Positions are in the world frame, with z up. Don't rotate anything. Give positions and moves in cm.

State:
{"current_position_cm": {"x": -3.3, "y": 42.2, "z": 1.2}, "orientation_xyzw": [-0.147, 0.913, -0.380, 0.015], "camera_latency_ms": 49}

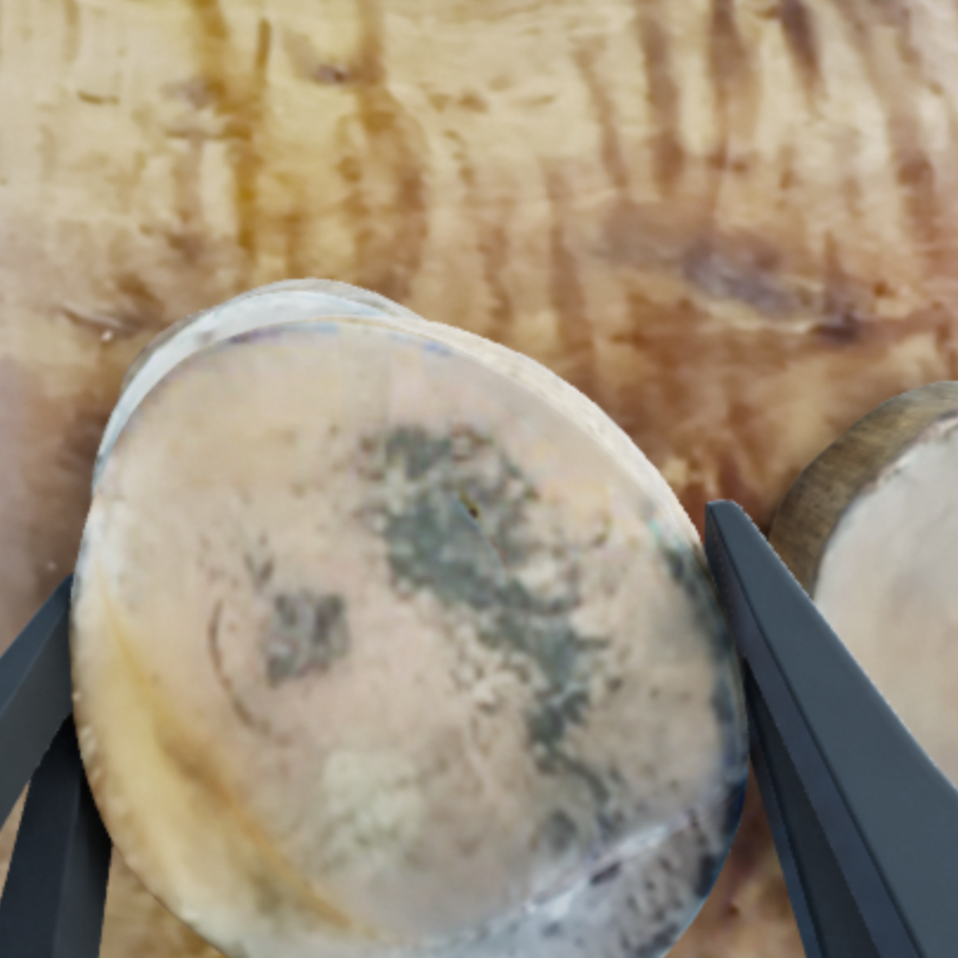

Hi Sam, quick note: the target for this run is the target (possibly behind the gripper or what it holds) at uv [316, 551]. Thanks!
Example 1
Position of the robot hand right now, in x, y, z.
{"x": -3.3, "y": 42.2, "z": 1.2}

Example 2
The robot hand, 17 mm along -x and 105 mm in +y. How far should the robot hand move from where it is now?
{"x": -1.7, "y": 10.5, "z": 0.0}
